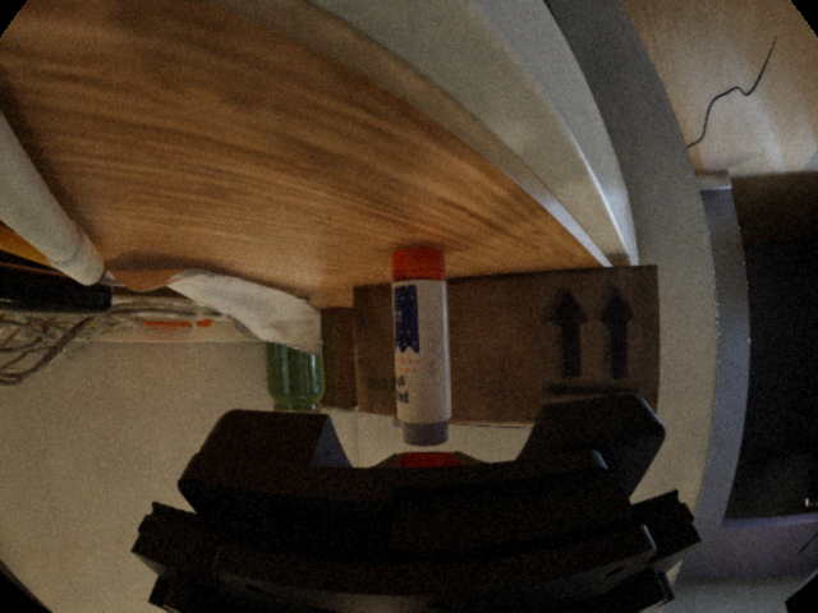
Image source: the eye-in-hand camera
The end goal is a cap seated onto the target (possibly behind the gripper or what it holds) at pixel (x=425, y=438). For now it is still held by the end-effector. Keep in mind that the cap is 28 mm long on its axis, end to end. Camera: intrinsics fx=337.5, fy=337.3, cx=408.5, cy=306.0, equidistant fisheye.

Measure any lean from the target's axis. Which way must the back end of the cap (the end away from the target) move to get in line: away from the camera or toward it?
Away from the camera

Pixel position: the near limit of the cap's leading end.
[426, 453]

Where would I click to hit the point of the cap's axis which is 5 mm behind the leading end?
[426, 462]

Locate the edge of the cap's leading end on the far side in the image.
[426, 451]

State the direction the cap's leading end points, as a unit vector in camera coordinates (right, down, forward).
[0.00, -0.92, 0.39]

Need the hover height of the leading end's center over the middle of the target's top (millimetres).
7 mm

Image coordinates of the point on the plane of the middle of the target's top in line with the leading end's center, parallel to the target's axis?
[426, 438]
